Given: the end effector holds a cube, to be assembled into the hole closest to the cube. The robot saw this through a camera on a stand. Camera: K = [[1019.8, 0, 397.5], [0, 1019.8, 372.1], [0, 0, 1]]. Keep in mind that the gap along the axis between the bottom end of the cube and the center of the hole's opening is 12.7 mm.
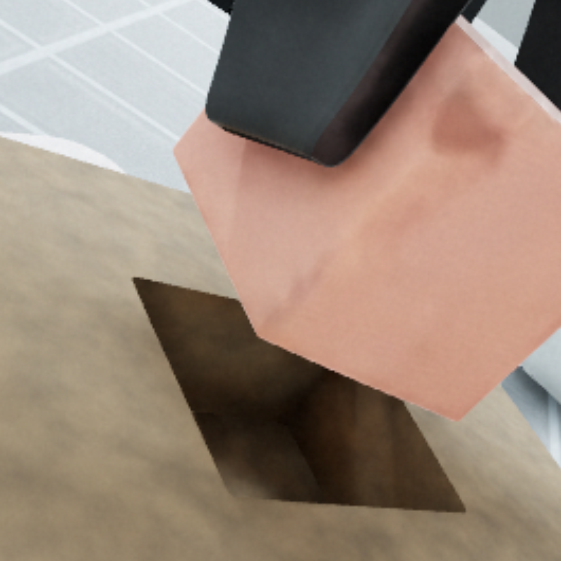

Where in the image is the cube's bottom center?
[317, 291]
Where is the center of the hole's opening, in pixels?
[304, 396]
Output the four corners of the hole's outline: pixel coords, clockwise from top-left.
[128, 274], [355, 326], [474, 513], [229, 497]
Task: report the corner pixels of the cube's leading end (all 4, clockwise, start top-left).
[165, 148], [360, 259], [464, 430], [255, 338]
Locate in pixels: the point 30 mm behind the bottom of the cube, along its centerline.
[487, 109]
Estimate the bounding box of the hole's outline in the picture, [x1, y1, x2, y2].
[128, 274, 474, 513]
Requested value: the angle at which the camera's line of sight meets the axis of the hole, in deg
61°
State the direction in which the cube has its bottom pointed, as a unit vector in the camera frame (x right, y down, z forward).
[-0.67, 0.67, 0.31]
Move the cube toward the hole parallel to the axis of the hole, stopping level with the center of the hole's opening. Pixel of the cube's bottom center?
[267, 366]
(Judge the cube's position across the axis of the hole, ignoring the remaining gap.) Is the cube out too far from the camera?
Yes
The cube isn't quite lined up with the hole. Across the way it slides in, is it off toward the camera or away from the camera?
away
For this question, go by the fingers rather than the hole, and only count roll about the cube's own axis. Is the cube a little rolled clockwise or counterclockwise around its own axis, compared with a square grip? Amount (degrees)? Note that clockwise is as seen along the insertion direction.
Clockwise, 1°
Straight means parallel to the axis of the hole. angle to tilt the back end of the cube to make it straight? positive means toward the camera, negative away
+6°
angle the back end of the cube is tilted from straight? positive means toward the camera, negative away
-6°
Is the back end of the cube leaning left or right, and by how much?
Right, 8°
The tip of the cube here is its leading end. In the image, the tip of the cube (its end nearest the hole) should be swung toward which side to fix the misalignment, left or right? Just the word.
right
